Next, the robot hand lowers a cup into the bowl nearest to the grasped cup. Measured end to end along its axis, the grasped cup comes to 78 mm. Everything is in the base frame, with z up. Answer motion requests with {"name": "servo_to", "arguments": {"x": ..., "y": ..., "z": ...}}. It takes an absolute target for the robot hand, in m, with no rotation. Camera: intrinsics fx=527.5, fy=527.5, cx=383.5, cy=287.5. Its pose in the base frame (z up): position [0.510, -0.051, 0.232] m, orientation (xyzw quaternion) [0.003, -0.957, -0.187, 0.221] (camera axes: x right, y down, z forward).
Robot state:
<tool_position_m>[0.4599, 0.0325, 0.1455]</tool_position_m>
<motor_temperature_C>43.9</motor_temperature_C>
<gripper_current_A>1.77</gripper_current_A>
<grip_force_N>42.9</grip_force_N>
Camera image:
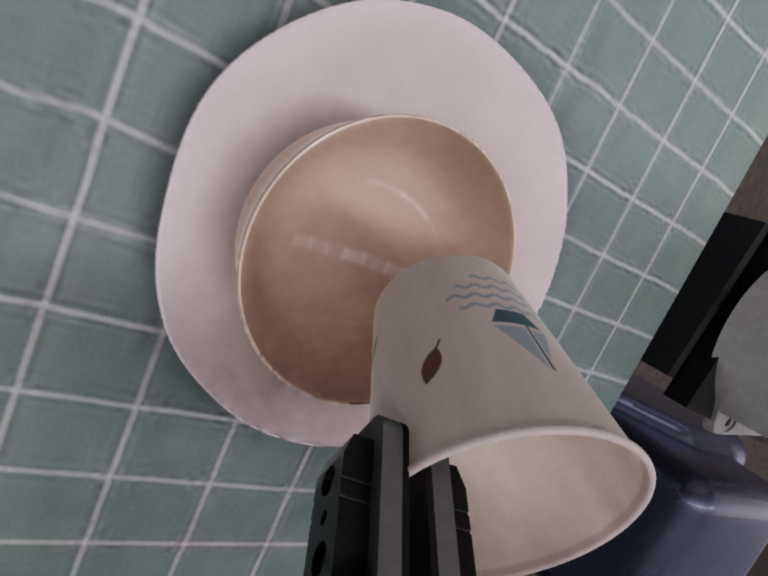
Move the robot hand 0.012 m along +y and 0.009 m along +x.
{"name": "servo_to", "arguments": {"x": 0.4689, "y": 0.0445, "z": 0.1455}}
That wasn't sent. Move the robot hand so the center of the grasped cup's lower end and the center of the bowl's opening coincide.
{"name": "servo_to", "arguments": {"x": 0.4704, "y": 0.0261, "z": 0.1224}}
